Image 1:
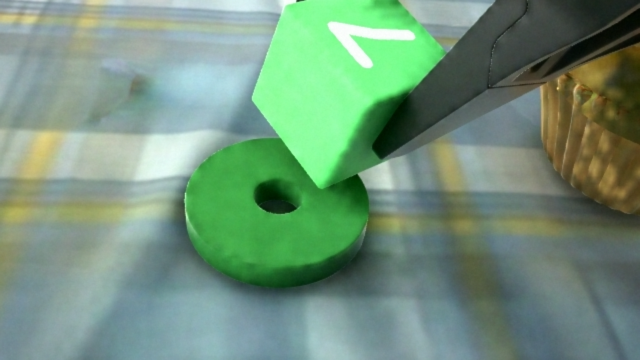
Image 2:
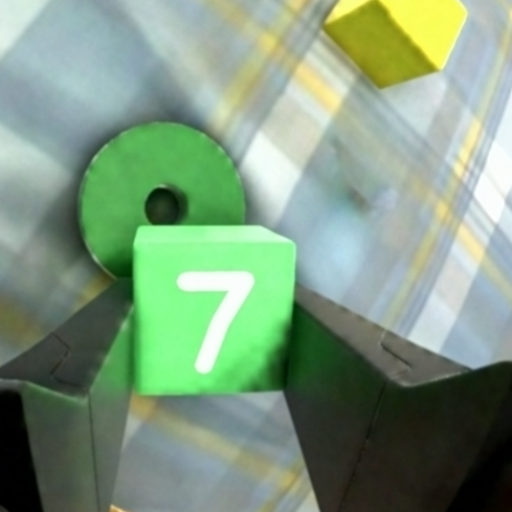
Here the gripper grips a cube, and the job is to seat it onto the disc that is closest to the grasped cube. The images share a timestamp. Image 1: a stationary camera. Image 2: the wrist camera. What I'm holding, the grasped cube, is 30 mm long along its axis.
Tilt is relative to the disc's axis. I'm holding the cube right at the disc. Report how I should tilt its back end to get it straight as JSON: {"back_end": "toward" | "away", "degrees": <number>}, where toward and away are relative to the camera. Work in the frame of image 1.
{"back_end": "away", "degrees": 9}

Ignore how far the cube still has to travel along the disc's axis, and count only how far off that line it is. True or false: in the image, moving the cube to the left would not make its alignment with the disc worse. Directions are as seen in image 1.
True

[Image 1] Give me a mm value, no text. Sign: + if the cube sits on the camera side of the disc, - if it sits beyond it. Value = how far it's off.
-17

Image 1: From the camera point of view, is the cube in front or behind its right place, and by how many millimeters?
Behind, 17 mm

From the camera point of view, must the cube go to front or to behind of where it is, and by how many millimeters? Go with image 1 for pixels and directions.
To front, 17 mm

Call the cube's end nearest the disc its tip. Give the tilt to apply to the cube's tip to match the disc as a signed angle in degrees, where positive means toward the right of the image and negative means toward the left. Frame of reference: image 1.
+14°

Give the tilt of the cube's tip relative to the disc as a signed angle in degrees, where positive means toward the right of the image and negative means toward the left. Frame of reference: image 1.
-14°
